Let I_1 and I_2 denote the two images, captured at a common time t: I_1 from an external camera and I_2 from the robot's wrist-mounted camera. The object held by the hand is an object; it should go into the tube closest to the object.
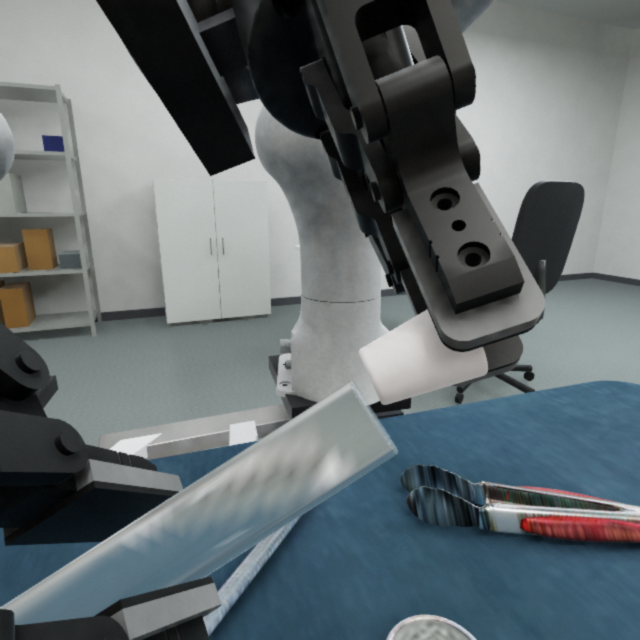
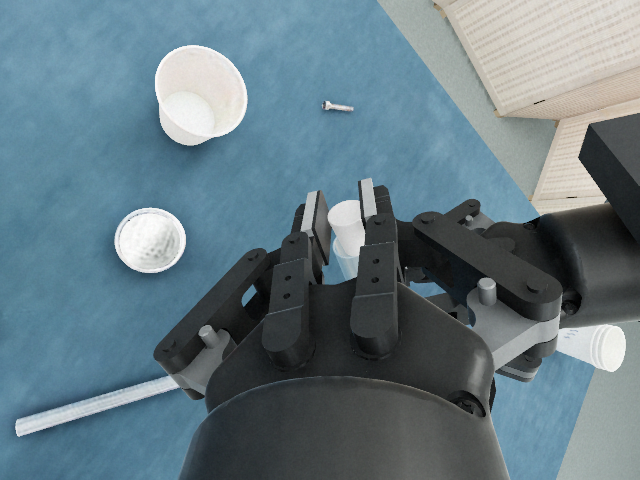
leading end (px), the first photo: (369, 377)
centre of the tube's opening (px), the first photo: (375, 415)
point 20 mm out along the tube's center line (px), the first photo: (441, 372)
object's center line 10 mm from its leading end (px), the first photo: (406, 361)
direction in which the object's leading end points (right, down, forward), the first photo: [-0.91, 0.41, 0.06]
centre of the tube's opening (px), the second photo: (349, 243)
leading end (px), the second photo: (357, 247)
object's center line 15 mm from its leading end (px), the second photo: (351, 227)
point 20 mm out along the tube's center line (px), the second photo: (342, 221)
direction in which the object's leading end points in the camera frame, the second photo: [0.29, 0.71, 0.64]
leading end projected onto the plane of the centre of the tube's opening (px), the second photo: (359, 251)
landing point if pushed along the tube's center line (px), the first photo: (356, 386)
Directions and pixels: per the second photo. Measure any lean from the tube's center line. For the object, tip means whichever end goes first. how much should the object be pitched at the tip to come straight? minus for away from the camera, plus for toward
-9°
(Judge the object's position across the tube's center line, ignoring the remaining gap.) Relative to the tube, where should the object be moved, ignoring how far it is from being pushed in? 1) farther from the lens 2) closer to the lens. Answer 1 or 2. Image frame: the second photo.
1
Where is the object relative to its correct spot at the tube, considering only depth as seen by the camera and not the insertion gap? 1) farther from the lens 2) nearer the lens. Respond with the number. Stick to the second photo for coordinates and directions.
2
